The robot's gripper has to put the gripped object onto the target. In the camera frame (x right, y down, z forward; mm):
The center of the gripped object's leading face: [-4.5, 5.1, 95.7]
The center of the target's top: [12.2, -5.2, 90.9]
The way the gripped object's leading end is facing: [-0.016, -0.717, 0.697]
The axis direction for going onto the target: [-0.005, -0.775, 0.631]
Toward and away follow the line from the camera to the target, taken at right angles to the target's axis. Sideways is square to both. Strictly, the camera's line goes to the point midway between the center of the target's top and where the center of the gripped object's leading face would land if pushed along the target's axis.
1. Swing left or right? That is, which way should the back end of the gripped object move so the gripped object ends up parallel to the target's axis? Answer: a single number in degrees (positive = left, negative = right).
1
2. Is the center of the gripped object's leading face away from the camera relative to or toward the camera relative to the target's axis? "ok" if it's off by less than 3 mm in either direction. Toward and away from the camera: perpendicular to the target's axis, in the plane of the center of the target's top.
Away
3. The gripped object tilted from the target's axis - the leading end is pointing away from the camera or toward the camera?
Away
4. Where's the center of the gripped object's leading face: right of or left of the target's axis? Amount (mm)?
Left, 17 mm
